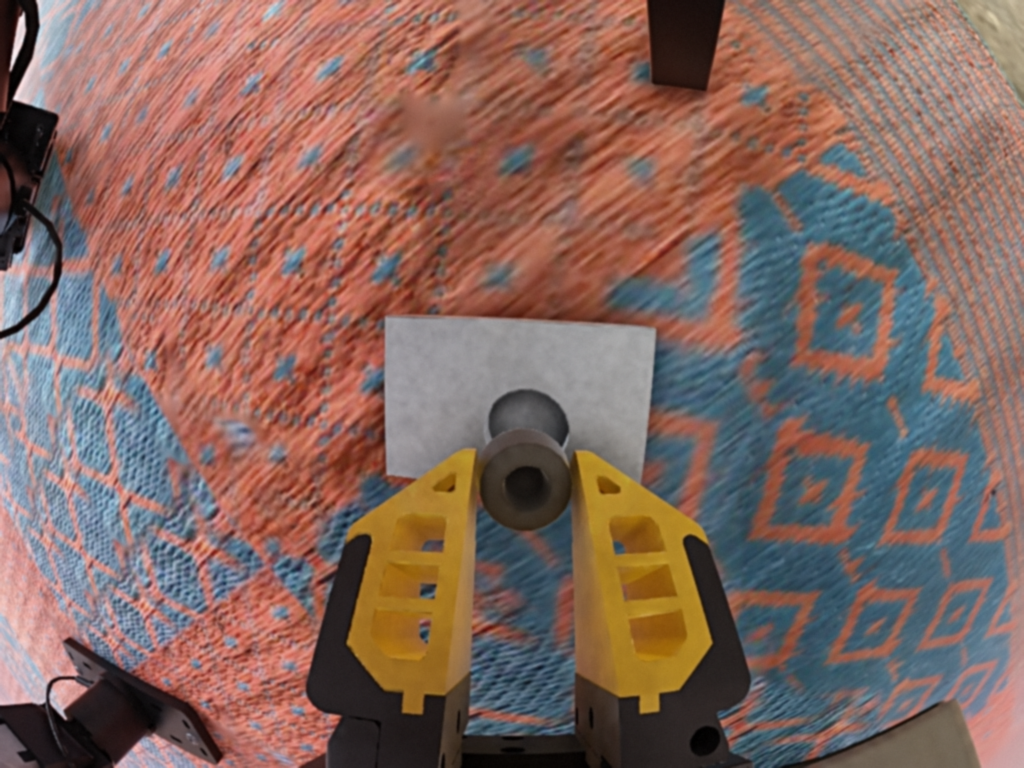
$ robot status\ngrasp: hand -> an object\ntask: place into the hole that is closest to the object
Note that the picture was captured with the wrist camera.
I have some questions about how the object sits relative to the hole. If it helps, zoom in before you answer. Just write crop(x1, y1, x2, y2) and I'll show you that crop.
crop(420, 380, 630, 590)
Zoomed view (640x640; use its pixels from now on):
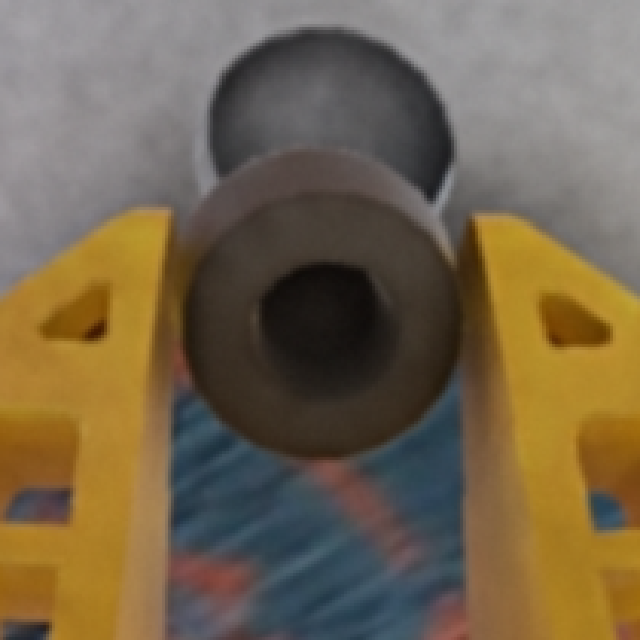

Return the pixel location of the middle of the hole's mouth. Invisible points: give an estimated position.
(322, 156)

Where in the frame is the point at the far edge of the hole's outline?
(281, 272)

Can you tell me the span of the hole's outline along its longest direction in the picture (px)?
263

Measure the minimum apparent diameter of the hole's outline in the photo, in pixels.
250

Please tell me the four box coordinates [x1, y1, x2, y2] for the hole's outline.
[193, 27, 454, 279]

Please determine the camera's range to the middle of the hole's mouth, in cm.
14.2 cm

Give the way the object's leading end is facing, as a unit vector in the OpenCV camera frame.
[-0.06, -0.11, 0.99]

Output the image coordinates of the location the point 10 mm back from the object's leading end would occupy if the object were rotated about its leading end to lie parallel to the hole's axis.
(297, 325)

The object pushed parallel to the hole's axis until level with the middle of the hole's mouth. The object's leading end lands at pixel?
(330, 223)

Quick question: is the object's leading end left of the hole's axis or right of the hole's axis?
right

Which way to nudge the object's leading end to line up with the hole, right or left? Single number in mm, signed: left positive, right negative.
3.0

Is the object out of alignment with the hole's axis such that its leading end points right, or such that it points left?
left

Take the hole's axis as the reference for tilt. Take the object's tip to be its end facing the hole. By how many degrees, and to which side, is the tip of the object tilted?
10° to the left

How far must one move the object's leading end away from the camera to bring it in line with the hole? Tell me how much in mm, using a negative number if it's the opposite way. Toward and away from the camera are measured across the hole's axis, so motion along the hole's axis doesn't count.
-6.4

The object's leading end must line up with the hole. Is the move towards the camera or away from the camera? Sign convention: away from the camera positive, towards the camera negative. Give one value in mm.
-6.4

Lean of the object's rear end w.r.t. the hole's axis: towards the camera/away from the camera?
towards
